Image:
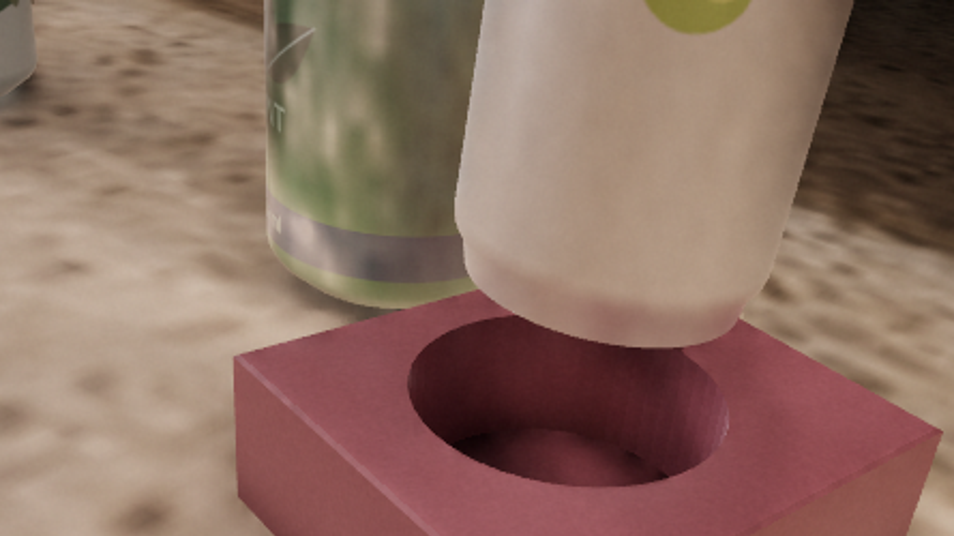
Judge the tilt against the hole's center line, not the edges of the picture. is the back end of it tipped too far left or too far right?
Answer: right
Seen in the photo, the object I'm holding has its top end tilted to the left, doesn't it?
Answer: No
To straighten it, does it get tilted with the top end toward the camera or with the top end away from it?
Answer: Top toward
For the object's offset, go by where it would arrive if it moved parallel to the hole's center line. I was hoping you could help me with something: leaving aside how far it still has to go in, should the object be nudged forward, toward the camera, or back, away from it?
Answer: forward
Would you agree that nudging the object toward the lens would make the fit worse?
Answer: No
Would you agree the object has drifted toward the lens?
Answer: No
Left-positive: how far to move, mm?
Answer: 3 mm
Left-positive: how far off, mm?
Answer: -3 mm
